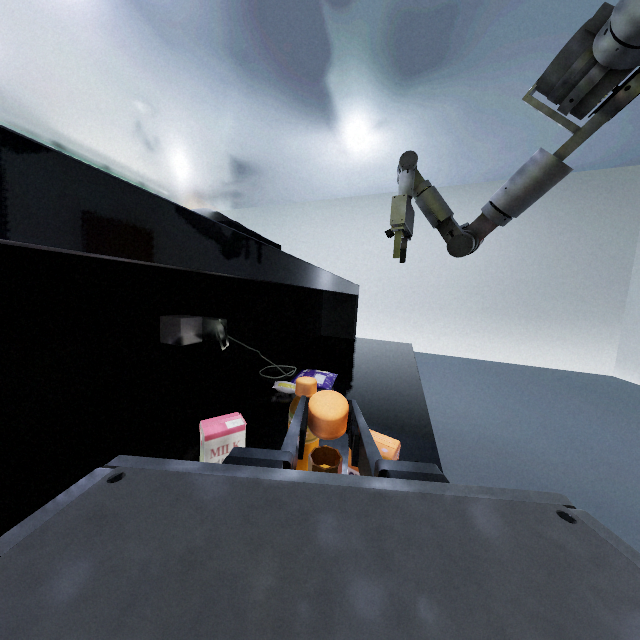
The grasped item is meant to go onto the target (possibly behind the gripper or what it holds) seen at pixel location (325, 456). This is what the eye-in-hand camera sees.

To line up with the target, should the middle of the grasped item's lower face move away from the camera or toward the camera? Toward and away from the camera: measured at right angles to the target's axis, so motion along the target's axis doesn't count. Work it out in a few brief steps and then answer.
Bottom at (327, 422), target at (325, 456)
Gap along the axis ≈ 23.0 mm
Pushed straight on, it lands at (325, 450)
Its miss has a component of 6.1 px away from the camera
Scale that way ≈ 0.9 px/mm
Offset = 6.1 / 0.9 = 6.8 mm
Answer: toward
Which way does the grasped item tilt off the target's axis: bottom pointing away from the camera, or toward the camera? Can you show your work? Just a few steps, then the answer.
If it were straight, the grasped item would be seen about 60° from end-on
It's seen about 41° from end-on
Its back end leans 60 - 41 = 19° toward the camera, so its bottom points away from the camera
Answer: away
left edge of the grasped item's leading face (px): (307, 420)
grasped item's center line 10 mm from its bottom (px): (328, 412)
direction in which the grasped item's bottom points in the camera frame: [-0.04, 0.91, 0.41]
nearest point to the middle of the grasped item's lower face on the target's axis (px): (327, 427)
